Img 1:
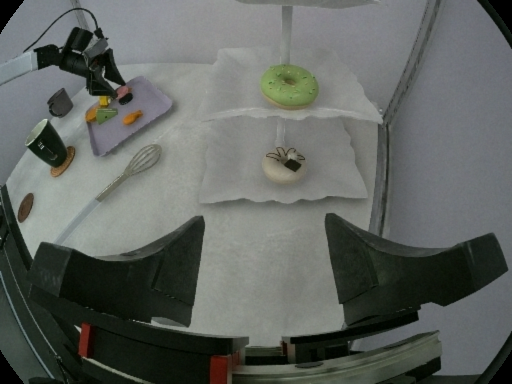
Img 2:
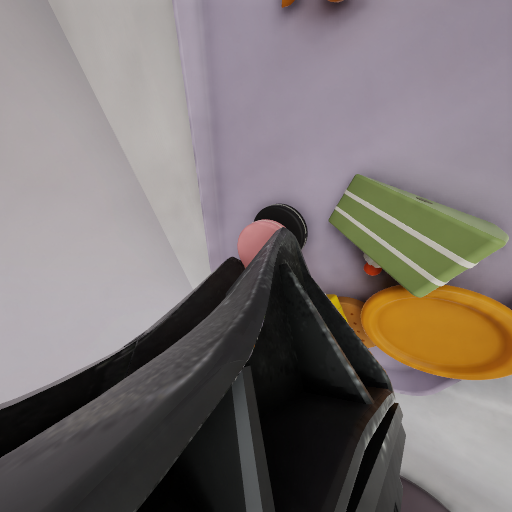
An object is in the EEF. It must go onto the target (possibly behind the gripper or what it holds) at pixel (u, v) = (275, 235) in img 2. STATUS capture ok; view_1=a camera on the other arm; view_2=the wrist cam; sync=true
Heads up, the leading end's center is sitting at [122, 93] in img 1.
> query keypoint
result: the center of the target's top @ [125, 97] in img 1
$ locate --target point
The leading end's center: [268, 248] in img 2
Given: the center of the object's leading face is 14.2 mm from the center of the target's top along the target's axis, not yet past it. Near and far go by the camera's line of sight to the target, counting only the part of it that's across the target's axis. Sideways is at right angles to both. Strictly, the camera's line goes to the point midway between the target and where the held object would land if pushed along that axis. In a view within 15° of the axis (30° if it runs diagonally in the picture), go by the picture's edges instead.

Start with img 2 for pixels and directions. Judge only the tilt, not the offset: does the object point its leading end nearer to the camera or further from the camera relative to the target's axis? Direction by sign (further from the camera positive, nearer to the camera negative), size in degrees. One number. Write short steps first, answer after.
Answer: If it were straight, the object would be seen about 40° from end-on
It's seen about 33° from end-on
Its rear end leans 40 - 33 = 7° nearer to the camera, so its leading end points further from the camera
Final answer: +7
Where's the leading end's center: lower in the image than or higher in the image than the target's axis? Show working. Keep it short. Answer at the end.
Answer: Leading end at [268, 248], target at [275, 235]
Gap along the axis ≈ 14.2 mm
Pushed straight on, it lands at [277, 241]
Its miss has a component of 5.9 px toward the bottom of the picture
Scale that way ≈ 1.22 px/mm
Offset = 5.9 / 1.22 = 4.8 mm
Final answer: lower
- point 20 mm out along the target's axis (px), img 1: [122, 92]
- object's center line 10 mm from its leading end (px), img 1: [120, 91]
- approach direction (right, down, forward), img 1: [0.04, 0.50, 0.86]
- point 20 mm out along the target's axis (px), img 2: [261, 245]
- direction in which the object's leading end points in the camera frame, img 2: [0.48, -0.39, 0.78]
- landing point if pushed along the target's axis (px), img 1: [124, 97]
